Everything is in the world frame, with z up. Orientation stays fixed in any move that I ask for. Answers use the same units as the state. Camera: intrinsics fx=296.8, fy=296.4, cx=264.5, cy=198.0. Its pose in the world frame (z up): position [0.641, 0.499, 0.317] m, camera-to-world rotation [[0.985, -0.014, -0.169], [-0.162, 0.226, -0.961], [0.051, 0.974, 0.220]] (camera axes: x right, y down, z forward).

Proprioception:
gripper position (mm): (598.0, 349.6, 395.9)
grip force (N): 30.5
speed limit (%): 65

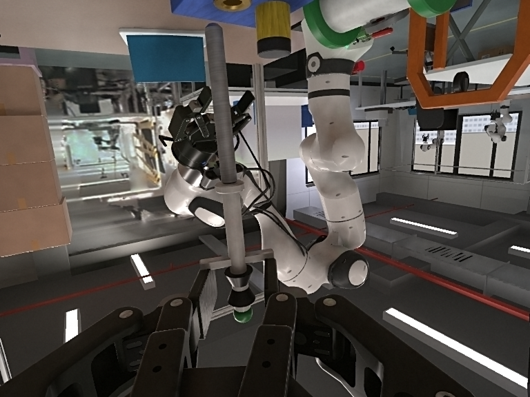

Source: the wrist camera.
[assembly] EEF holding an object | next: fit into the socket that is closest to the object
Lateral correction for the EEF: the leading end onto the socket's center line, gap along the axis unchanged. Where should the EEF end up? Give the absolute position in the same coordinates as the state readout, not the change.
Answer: (606.4, 344.7, 395.9)

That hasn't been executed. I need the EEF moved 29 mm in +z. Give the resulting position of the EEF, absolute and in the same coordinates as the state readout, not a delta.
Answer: (598.0, 349.6, 424.9)

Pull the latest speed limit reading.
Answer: 65%
